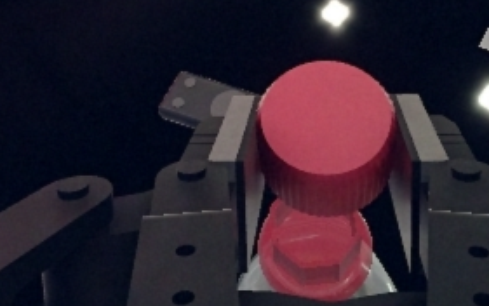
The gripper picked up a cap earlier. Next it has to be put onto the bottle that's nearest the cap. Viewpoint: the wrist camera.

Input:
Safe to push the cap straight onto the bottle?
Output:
Not yet. Move the cap 2.7 mm to the left and 1.2 mm nearer to the camera. Then guide it straight on.
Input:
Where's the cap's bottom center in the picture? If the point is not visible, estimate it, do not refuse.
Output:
[326, 151]
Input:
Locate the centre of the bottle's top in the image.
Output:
[315, 220]
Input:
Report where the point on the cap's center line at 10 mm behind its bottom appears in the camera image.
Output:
[325, 128]
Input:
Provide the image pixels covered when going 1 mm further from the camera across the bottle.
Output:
3.7
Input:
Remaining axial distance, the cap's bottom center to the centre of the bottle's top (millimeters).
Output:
33.9 mm
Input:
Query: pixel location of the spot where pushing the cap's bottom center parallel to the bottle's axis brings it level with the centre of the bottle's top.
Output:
[325, 216]
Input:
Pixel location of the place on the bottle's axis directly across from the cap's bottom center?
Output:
[314, 156]
